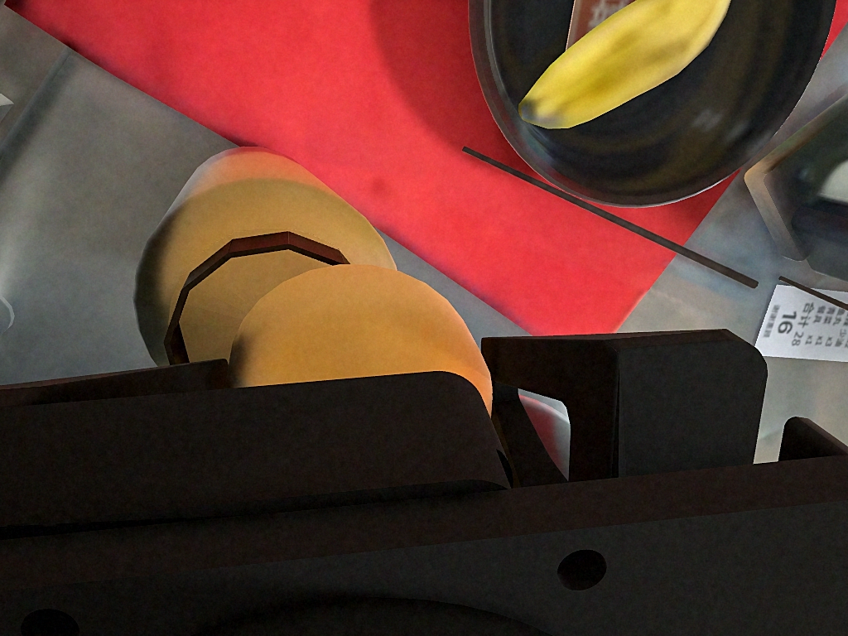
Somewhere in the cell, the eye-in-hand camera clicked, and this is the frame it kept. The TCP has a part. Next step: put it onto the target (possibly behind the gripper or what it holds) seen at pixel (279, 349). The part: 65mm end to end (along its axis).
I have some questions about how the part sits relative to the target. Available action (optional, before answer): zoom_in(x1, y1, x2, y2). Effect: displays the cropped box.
zoom_in(50, 90, 570, 610)
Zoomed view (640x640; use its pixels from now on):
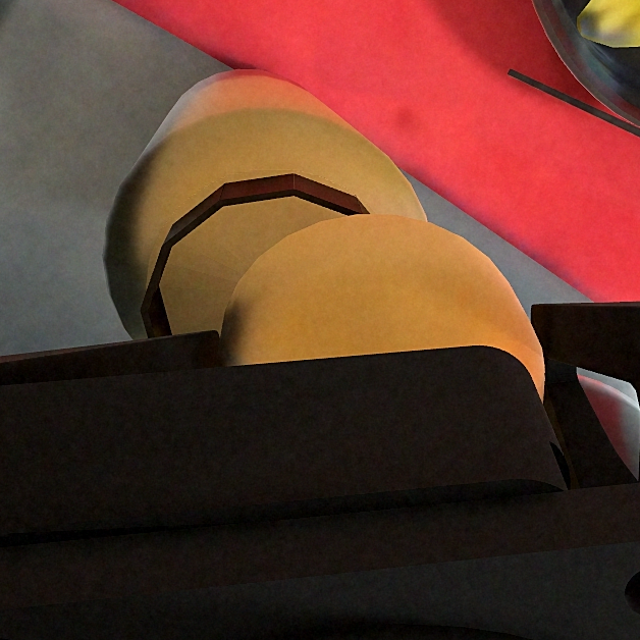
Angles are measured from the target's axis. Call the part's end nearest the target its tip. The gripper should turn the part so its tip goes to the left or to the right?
So the tip goes to the left.
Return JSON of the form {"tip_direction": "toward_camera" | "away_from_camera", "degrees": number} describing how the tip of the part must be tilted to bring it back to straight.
{"tip_direction": "away_from_camera", "degrees": 8}
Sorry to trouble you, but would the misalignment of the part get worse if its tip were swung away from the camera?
No
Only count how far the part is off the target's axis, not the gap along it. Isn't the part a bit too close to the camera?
No
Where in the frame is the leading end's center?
(377, 352)
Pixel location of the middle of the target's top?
(282, 319)
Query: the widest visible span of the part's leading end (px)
303 px
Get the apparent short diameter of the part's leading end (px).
252 px
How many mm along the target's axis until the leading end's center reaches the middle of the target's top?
10 mm
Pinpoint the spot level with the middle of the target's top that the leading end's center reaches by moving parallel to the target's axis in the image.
(372, 331)
